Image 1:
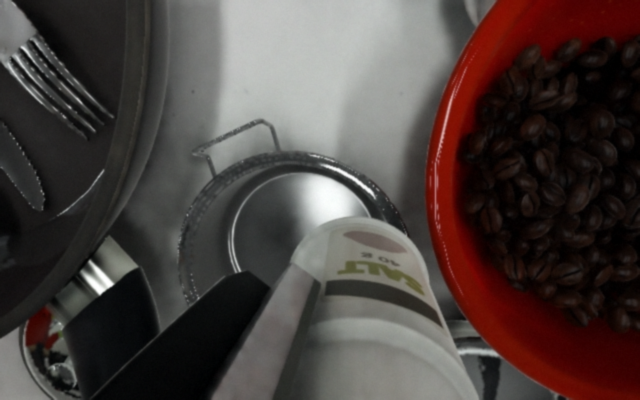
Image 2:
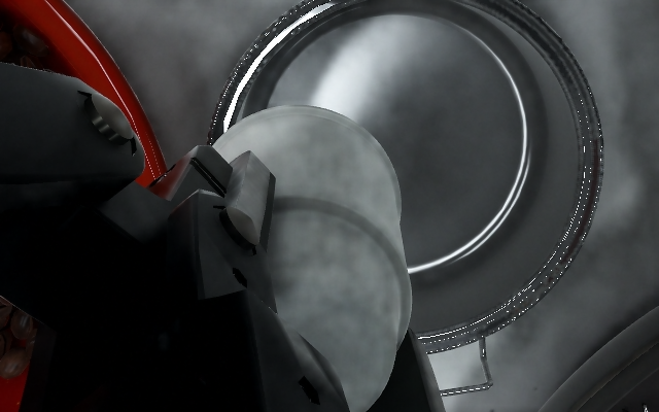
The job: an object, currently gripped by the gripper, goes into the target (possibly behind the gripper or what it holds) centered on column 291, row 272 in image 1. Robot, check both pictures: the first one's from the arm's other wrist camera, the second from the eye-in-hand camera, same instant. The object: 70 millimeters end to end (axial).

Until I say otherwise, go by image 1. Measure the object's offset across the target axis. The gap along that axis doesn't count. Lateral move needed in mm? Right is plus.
-24 mm
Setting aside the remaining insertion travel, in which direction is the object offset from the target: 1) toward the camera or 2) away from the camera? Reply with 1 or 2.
1
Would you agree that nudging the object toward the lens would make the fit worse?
Yes
